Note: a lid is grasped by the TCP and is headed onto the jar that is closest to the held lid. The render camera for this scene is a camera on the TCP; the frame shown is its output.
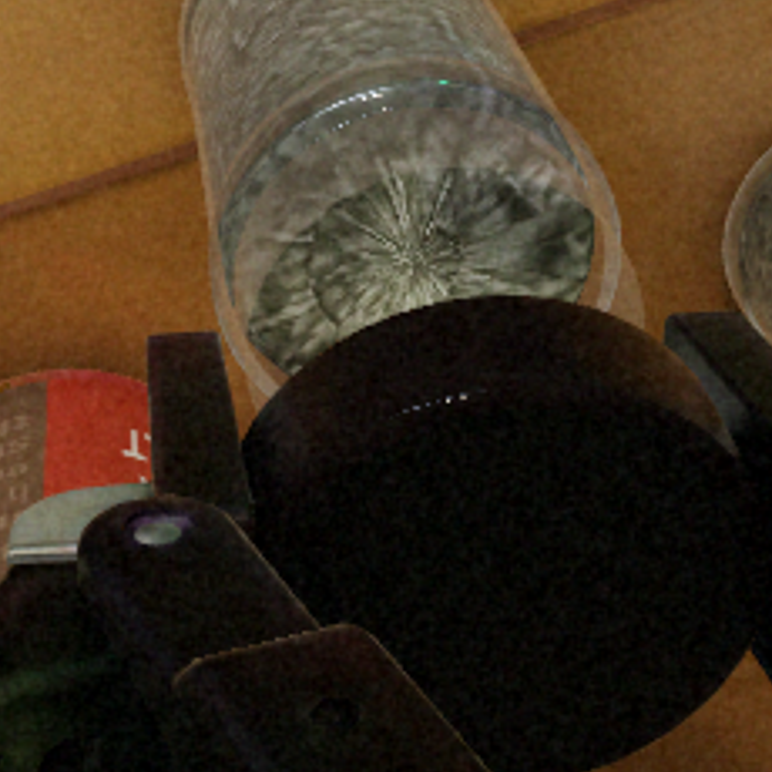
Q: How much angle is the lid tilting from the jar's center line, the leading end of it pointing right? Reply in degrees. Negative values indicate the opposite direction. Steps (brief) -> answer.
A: Leading end at [474, 504]
10 mm back along its center line: [498, 583]
If it were straight, that would be at [499, 577]
The difference has a component of 2.9 px left
At about 12.05 px/mm, that's 2.9 / 12.05 = 0.2 mm
Its back end leans asin(0.2 / 10) = 1° that way, so its leading end points right
Answer: 1

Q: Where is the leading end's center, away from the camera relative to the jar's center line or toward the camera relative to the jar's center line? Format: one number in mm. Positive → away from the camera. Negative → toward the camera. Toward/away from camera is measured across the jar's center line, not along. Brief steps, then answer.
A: Leading end at [474, 504], jar at [419, 276]
Gap along the axis ≈ 35.6 mm
Pushed straight on, it lands at [406, 301]
Its miss has a component of 20.0 px away from the camera
Scale that way ≈ 8.08 px/mm
Offset = 20.0 / 8.08 = 2.5 mm
Answer: 2.5

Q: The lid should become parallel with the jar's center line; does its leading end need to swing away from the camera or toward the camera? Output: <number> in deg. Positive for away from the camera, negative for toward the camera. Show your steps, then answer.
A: Leading end at [474, 504]
10 mm back along its center line: [498, 583]
If it were straight, that would be at [499, 577]
The difference has a component of 6.3 px away from the camera
At about 9.52 px/mm, that's 6.3 / 9.52 = 0.7 mm
Its back end leans asin(0.7 / 10) = 4° that way, so its leading end points toward the camera
Answer: 4
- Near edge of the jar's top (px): [357, 98]
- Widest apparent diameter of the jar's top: 414 px
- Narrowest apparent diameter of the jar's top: 352 px
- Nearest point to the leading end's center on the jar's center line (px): [490, 475]
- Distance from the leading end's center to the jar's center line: 3.3 mm
